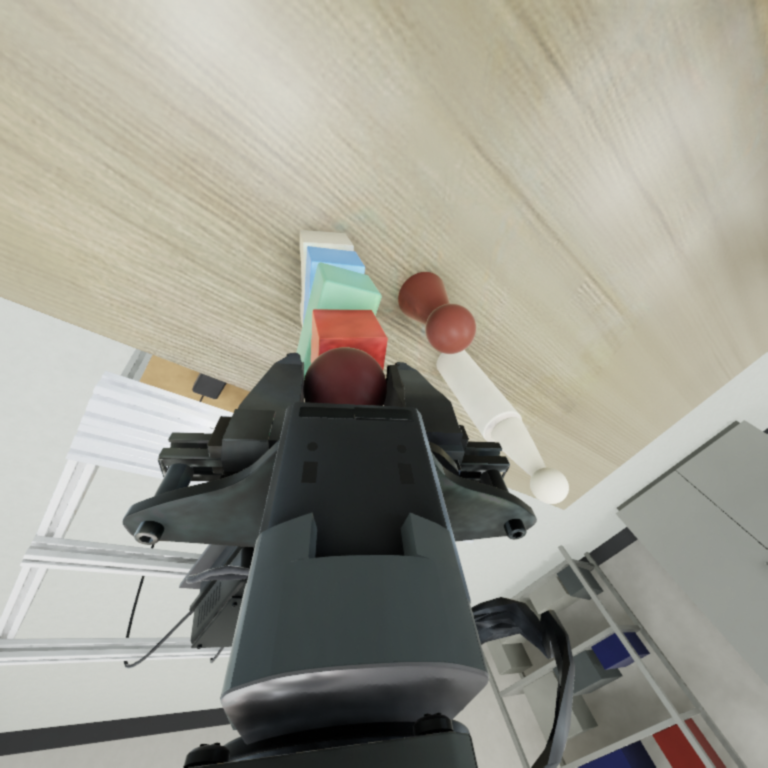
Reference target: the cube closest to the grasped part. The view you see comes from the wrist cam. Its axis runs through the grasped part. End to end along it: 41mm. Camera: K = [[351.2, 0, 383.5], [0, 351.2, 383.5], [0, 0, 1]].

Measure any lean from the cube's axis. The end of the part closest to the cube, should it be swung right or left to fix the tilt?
It should be swung left.
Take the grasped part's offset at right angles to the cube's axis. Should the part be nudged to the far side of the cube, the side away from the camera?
Yes
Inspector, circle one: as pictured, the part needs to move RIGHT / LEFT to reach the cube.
Right
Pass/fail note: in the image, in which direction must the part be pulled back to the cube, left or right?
Right
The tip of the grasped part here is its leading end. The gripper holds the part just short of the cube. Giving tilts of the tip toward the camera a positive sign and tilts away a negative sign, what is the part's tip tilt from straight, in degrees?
-2.3°
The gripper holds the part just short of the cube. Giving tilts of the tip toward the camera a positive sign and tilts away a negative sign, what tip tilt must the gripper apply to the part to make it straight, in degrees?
+2.3°
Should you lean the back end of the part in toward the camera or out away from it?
away
